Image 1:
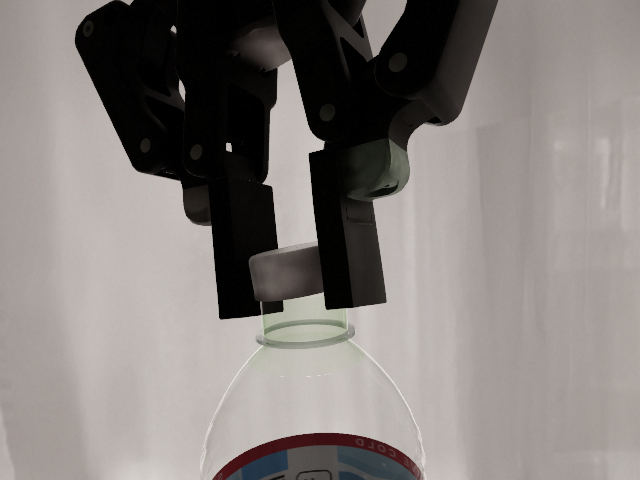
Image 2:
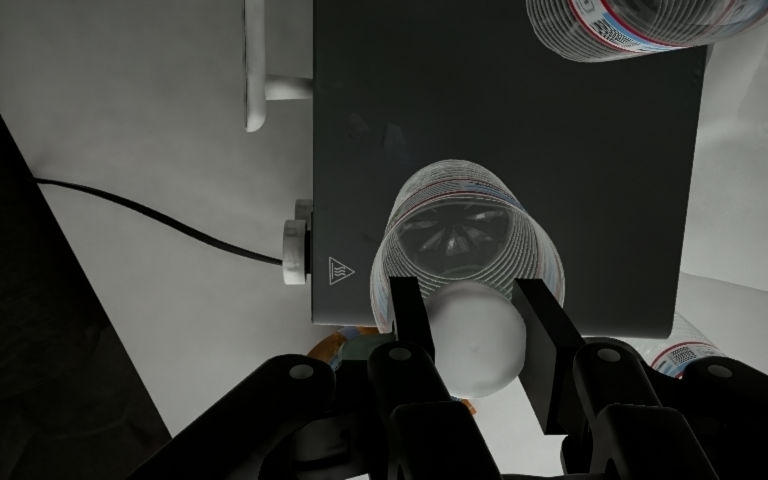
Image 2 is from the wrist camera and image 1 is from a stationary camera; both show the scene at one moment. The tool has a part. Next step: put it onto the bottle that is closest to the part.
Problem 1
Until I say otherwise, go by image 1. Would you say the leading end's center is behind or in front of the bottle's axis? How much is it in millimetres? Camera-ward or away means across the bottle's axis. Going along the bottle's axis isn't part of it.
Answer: in front, 4.7 mm
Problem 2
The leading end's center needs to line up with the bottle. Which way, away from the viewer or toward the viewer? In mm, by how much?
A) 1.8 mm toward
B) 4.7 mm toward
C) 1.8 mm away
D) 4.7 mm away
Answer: D
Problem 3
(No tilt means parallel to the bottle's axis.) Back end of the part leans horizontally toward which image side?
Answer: Left
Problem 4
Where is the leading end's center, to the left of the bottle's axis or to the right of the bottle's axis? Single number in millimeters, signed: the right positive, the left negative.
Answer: 0.7
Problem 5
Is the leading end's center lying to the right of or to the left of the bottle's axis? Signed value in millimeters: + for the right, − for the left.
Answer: 0.7
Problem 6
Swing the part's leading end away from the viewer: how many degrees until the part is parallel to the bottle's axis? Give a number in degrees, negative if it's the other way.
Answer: 1
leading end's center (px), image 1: (305, 288)
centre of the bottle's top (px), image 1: (305, 329)
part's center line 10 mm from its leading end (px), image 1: (297, 251)
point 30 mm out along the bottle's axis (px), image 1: (299, 222)
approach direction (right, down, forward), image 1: [0.05, 1.00, 0.07]
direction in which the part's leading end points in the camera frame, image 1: [0.19, 0.98, 0.05]
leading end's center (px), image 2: (465, 332)
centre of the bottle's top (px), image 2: (473, 330)
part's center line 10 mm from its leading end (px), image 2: (473, 345)
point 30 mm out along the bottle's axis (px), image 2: (481, 377)
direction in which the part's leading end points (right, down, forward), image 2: [-0.06, -0.17, 0.98]
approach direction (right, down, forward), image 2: [0.07, -0.22, 0.97]
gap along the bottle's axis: 12.4 mm
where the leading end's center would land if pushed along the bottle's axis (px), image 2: (463, 316)
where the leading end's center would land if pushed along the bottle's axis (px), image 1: (307, 333)
